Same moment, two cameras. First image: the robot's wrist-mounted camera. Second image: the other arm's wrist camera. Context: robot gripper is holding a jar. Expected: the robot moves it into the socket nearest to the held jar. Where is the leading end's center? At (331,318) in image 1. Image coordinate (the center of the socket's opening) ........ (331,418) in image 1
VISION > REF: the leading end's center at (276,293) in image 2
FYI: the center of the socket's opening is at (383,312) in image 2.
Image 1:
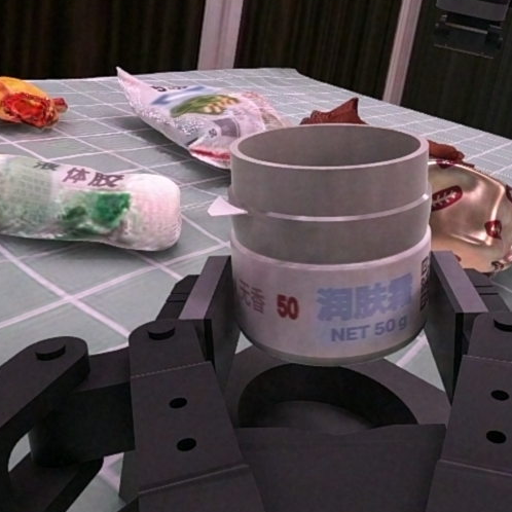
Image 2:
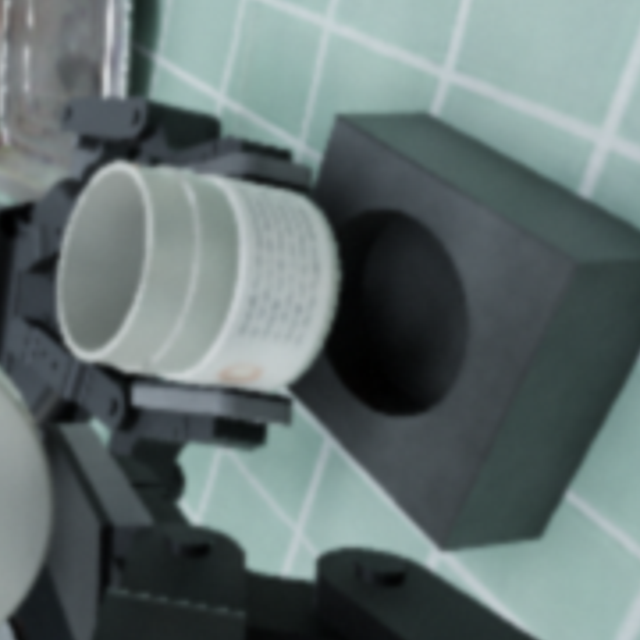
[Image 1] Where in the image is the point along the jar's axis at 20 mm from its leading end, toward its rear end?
(330,245)
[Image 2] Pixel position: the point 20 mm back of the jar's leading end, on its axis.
(201,279)
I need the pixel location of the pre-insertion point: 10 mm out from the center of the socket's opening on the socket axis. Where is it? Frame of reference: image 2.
(348,314)
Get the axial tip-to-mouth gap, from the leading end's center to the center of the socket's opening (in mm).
29.6
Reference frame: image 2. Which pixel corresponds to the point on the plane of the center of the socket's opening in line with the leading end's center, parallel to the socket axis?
(383,286)
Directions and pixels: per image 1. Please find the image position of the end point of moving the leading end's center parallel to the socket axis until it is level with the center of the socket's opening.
(308,412)
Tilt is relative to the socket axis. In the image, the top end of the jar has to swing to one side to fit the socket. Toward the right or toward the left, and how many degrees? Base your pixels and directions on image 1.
Toward the right, 13°
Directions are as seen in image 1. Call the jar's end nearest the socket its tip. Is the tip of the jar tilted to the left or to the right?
The tip is tilted to the right.
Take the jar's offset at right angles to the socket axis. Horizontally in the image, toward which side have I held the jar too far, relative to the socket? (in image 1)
The left.
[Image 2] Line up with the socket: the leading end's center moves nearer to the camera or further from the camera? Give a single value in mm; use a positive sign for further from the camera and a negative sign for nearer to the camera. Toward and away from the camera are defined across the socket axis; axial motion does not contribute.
0.9
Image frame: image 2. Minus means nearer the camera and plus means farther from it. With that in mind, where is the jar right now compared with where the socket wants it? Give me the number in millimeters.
-0.9 mm
